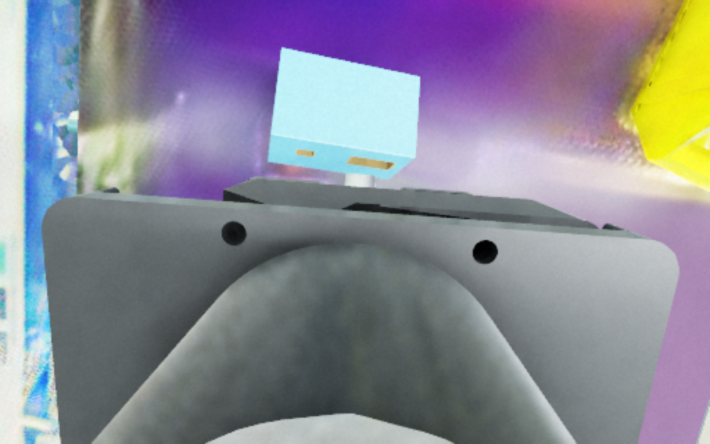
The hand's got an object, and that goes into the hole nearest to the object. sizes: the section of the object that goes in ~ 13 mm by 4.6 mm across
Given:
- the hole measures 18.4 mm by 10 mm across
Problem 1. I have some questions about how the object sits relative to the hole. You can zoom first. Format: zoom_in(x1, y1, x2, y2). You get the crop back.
zoom_in(310, 90, 450, 230)
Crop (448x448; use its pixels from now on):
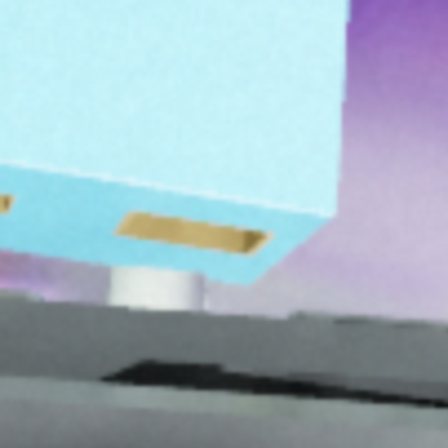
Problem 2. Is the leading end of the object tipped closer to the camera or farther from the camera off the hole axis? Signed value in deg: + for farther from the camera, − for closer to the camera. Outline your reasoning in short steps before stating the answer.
If it were straight, the object would be seen about 73° from end-on
It's seen about 68° from end-on
Its rear end leans 73 - 68 = 5° closer to the camera, so its leading end points farther from the camera
Answer: 5
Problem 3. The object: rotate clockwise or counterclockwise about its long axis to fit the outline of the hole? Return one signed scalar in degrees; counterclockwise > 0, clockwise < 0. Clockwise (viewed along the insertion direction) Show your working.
Across its leading end, its midline runs from [110, 271] to [207, 279]
Matched to the hole, that would run from [111, 267] to [205, 283]
So it's rolled about 12° counterclockwise
Answer: -12
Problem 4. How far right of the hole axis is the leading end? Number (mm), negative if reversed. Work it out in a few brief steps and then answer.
Leading end at [159, 275], hole at [193, 234]
Gap along the axis ≈ 6.9 mm
Pushed straight in, it lands at [163, 226]
Its miss has a component of 31.0 px left
Scale that way ≈ 7.38 px/mm
Offset = 31.0 / 7.38 = 4.2 mm
Answer: -4.2
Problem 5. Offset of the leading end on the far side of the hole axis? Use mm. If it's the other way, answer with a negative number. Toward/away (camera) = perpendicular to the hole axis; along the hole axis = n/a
-2.3
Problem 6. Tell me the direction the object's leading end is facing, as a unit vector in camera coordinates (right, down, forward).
[0.07, -0.96, 0.27]
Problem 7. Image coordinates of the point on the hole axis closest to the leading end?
[189, 282]
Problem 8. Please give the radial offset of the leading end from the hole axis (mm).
4.8 mm
